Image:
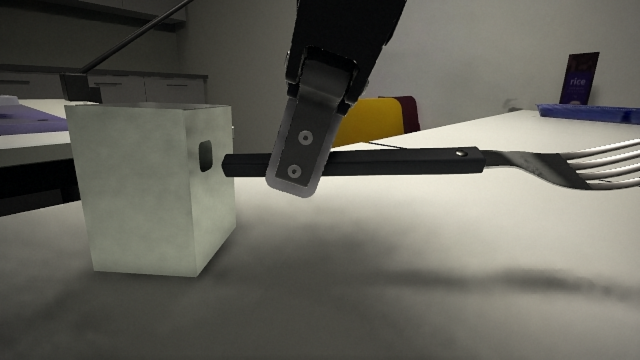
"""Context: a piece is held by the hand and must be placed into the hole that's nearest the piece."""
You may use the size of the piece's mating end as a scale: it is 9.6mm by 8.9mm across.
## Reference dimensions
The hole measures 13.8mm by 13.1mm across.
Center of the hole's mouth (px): [206, 156]
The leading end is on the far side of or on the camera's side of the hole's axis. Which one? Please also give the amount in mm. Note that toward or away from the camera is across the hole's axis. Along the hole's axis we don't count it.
Far side, 5.6 mm
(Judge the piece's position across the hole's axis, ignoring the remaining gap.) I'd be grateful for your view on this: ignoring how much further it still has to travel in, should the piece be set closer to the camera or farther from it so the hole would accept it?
closer
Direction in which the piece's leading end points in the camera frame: [-1.00, 0.02, 0.05]
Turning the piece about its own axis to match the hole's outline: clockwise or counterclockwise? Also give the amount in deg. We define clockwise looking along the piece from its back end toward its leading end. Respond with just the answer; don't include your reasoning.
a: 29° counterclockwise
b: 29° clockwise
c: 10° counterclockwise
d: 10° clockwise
b
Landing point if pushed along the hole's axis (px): [211, 165]
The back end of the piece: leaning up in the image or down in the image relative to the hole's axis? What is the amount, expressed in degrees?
Up, 4°
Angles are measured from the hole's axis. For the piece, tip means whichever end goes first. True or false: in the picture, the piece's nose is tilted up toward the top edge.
False
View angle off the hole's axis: 67°
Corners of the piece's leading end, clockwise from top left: [224, 152], [229, 166], [225, 179], [219, 165]
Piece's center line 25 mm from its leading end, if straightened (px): [280, 168]
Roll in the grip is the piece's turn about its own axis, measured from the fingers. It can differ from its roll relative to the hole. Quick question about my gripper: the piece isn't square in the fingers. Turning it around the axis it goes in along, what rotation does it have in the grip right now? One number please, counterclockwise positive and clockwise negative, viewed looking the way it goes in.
23°
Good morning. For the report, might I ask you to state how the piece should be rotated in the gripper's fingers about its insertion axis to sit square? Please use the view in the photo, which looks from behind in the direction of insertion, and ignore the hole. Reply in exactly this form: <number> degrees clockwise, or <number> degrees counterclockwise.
23 degrees clockwise
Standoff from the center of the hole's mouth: 6.4 mm
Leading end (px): [225, 165]
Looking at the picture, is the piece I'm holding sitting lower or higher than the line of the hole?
lower
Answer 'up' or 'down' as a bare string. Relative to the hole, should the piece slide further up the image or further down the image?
up
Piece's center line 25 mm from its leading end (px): [280, 164]
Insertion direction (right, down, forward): [-1.00, -0.05, 0.04]
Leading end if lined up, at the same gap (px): [220, 156]
